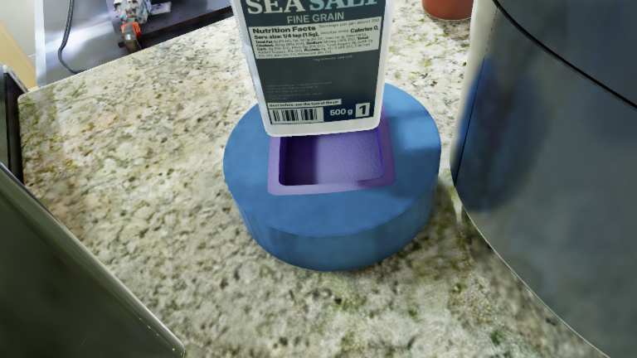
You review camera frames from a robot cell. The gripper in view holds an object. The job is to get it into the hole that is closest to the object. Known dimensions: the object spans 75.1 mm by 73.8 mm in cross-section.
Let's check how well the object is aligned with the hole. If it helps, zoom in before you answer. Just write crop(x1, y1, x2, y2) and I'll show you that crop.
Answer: crop(230, 0, 500, 270)
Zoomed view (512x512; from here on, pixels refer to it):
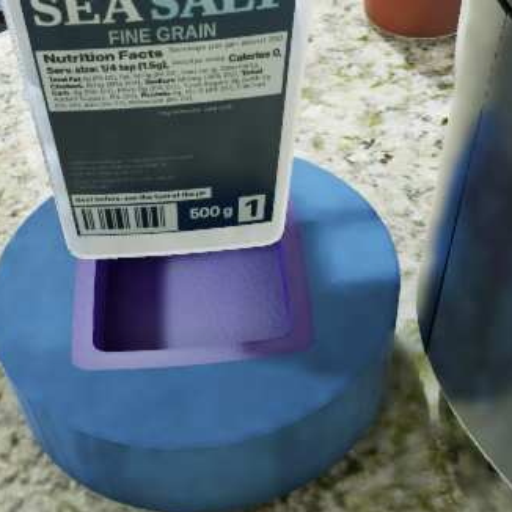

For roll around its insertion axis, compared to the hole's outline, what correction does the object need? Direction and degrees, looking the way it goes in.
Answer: Clockwise 1.7°

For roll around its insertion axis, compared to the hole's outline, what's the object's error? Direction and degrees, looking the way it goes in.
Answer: Counterclockwise 1.7°

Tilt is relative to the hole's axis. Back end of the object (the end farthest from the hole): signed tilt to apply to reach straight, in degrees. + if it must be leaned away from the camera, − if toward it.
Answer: 12.5°

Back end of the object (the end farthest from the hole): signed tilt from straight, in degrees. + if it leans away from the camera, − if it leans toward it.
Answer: -12.5°

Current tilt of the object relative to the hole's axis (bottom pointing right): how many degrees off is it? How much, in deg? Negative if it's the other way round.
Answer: -2.9

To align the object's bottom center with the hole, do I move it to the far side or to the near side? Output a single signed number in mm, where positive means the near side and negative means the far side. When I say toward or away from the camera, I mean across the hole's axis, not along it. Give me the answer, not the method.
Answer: 5.2
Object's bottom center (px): [170, 171]
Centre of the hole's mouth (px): [188, 272]
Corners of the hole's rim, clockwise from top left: [98, 215], [275, 198], [295, 338], [90, 356]
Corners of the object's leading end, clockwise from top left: [70, 103], [258, 88], [281, 248], [71, 264]
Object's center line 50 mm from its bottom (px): [162, 67]
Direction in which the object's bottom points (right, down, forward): [0.05, 0.46, 0.89]
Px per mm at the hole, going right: 2.5
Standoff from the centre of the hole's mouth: 46.6 mm
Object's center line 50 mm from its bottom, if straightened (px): [151, 45]
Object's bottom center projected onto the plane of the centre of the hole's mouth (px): [184, 263]
